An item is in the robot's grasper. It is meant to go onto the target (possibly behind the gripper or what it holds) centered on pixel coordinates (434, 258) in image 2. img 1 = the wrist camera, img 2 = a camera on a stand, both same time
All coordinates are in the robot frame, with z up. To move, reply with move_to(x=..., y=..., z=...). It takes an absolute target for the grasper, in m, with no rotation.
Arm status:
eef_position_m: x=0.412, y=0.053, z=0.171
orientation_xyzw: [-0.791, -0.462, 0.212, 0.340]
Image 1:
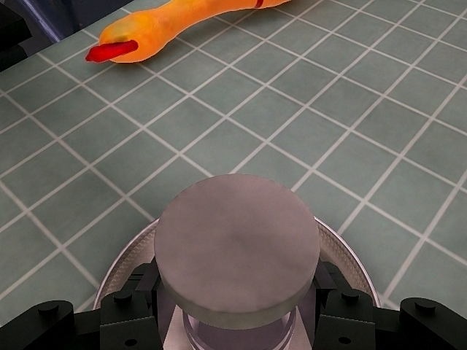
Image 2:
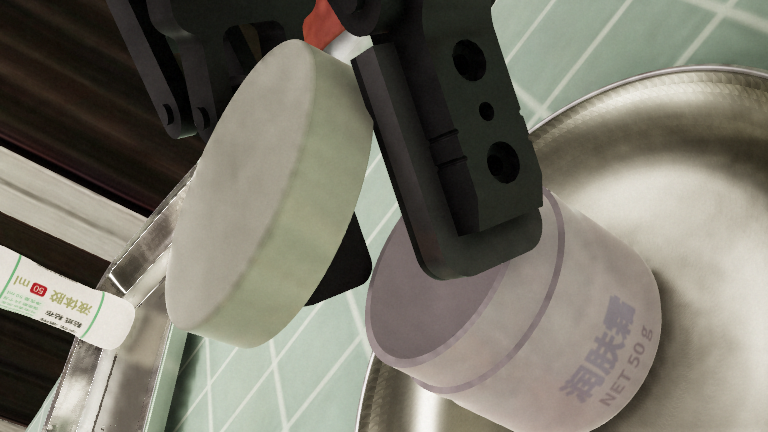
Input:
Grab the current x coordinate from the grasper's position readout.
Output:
0.412 m
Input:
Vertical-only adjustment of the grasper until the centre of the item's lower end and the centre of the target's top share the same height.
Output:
move_to(x=0.412, y=0.053, z=0.138)
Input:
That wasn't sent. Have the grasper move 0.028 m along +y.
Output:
move_to(x=0.412, y=0.081, z=0.171)
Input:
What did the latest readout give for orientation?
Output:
[-0.791, -0.462, 0.212, 0.340]
